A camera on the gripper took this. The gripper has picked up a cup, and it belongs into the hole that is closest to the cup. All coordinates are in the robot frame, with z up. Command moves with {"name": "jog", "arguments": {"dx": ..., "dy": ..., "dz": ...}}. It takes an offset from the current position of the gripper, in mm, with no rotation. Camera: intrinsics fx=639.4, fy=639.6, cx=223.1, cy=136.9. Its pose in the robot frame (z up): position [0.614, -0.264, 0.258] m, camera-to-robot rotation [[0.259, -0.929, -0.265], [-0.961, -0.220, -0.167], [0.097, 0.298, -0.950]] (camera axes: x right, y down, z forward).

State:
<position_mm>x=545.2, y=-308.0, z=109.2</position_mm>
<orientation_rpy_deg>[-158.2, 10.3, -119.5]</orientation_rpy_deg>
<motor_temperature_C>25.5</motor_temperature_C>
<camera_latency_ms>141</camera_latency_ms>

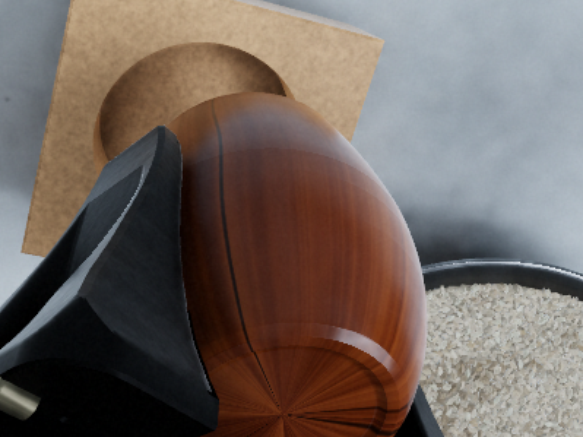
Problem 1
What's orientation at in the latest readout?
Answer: [-158.2, 10.3, -119.5]
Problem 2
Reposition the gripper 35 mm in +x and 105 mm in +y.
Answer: {"name": "jog", "arguments": {"dx": 35.0, "dy": 105.0, "dz": 0.0}}
